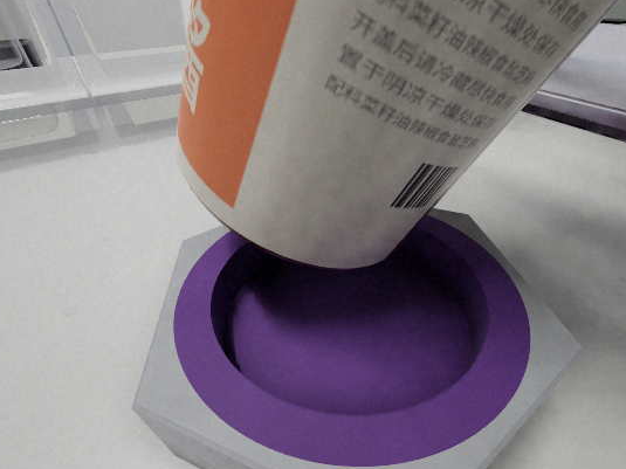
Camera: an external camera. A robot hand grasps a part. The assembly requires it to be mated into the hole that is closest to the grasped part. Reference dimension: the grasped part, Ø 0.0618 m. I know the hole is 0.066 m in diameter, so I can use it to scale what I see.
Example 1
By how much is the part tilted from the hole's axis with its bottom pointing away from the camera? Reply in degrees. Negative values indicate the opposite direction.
8
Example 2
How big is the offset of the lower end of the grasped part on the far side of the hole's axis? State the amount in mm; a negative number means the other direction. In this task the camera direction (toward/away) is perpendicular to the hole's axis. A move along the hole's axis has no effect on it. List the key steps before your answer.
Bottom at x=298, y=186, hole at x=346, y=283
Gap along the axis ≈ 14.7 mm
Pushed straight in, it lands at x=301, y=230
Its miss has a component of 52.9 px farther from the camera
Scale that way ≈ 2.3 px/mm
Offset = 52.9 / 2.3 = 23.0 mm
=> 23.0
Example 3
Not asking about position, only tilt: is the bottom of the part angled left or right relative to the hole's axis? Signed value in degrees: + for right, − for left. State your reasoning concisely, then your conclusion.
Bottom at x=298, y=186
30 mm back along its center line: x=351, y=72
If it were straight, that would be at x=288, y=52
The difference has a component of 62.0 px right
At about 4.85 px/mm, that's 62.0 / 4.85 = 12.8 mm
Its upper end leans asin(12.8 / 30) = 25° that way, so its bottom points left
=> -25
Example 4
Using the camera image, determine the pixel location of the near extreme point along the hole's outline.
x=358, y=415
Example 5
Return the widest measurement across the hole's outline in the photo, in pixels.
278
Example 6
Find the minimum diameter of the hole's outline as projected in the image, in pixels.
201
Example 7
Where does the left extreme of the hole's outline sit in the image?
x=214, y=285
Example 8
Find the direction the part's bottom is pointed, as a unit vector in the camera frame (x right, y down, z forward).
[-0.41, 0.58, 0.71]
